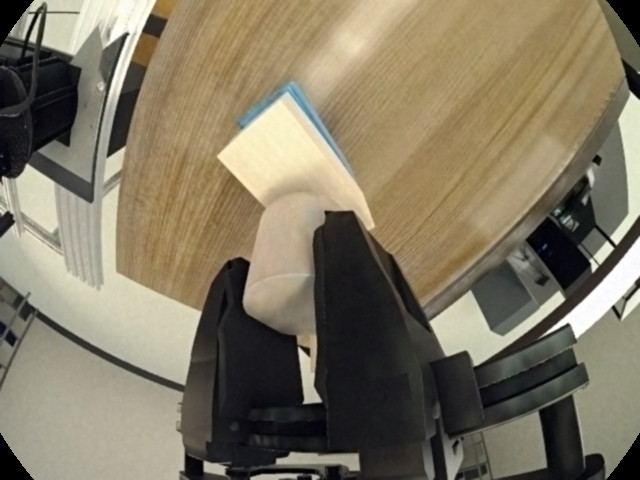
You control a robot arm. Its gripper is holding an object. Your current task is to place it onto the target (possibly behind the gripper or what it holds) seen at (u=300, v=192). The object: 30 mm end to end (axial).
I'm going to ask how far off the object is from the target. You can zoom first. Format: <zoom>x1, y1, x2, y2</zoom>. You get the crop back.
<zoom>90, 20, 430, 360</zoom>
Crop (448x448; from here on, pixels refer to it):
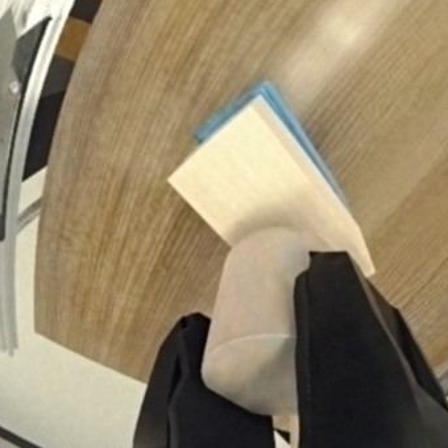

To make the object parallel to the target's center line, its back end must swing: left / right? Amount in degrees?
right, 1°

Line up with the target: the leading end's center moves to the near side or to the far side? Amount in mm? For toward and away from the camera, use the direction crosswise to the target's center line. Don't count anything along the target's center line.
near side, 5.0 mm

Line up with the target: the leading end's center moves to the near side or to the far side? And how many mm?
near side, 5.0 mm

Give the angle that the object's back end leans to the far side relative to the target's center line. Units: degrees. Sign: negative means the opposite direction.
5

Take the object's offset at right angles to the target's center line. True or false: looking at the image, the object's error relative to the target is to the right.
True

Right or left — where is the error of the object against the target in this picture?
Right
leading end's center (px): (283, 275)
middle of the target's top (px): (277, 227)
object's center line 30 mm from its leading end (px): (278, 384)
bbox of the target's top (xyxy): [163, 104, 377, 317]
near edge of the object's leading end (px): (285, 225)
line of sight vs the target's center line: 28°
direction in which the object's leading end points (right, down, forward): [-0.01, -0.69, 0.72]
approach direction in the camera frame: [-0.03, -0.62, 0.78]
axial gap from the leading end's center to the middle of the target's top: 14.8 mm
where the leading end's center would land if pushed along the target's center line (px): (283, 244)
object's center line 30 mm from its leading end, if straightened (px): (280, 375)
